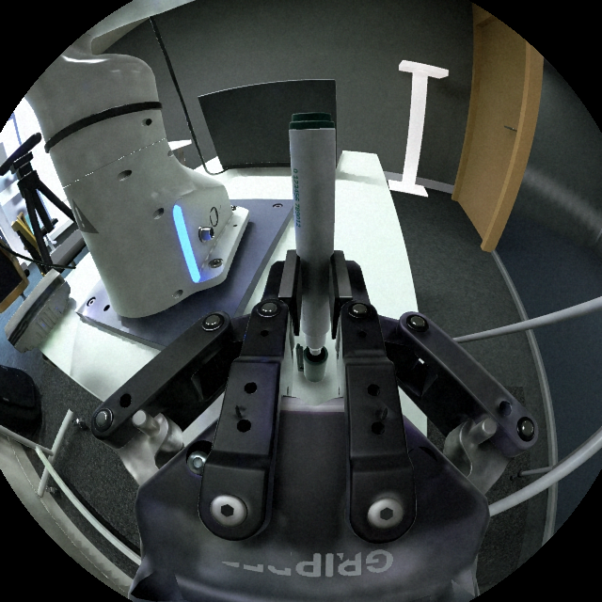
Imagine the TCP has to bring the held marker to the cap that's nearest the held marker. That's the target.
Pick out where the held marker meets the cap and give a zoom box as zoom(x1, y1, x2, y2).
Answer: zoom(270, 300, 370, 400)
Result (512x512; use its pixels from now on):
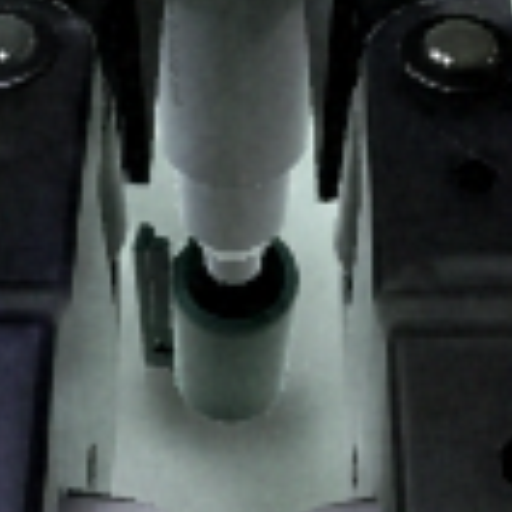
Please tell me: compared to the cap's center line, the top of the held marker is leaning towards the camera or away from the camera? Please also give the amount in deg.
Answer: Away, 5°
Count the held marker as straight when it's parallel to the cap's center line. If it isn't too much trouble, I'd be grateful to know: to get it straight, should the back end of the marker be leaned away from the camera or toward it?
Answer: Toward
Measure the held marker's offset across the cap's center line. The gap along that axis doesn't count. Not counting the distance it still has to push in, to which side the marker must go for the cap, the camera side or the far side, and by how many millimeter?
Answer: To the far side, 2.0 mm.
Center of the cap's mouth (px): (234, 274)
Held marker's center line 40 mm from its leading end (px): (233, 70)
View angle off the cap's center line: 30°
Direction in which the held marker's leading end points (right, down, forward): [0.04, 0.74, 0.67]
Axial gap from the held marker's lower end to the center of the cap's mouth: 2.0 mm
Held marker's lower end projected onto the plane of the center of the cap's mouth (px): (233, 287)
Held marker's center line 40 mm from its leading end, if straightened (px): (234, 96)
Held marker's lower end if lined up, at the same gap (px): (234, 267)
